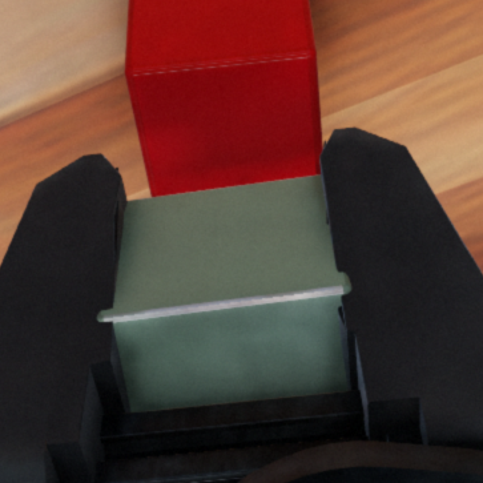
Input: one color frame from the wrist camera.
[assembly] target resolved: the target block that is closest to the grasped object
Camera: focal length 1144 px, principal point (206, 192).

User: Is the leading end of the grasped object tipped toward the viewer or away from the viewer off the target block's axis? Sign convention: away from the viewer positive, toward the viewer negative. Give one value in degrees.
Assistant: 16
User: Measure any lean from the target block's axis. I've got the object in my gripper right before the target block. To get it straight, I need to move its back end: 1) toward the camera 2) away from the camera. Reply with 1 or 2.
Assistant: 2
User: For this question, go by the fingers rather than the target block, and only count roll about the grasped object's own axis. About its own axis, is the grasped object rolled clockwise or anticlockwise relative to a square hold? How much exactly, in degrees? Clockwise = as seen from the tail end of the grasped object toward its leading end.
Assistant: 1 degree anticlockwise
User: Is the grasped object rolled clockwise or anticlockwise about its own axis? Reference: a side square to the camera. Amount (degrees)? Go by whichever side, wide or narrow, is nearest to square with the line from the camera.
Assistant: 6 degrees anticlockwise
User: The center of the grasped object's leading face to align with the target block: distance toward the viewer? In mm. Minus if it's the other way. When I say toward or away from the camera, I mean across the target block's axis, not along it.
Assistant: -2.0
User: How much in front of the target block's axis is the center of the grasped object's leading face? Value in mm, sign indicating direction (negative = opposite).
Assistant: 2.0
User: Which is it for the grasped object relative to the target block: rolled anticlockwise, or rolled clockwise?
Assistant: Anticlockwise
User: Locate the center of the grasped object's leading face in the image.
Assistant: (235, 276)
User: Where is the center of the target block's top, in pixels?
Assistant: (229, 133)
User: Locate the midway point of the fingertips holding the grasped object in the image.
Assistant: (227, 205)
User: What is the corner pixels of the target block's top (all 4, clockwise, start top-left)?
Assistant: (122, 72), (317, 51), (326, 188), (151, 206)
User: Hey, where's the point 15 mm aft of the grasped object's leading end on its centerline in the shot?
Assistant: (237, 338)
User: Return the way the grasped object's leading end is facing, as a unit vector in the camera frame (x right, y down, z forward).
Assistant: [0.00, -0.48, 0.88]
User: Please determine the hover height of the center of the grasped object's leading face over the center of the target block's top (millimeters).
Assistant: 32.6
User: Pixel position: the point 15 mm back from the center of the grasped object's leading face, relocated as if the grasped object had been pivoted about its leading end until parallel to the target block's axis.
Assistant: (239, 362)
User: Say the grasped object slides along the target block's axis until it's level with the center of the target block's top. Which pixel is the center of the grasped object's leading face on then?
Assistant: (227, 124)
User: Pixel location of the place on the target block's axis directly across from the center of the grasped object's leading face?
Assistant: (237, 285)
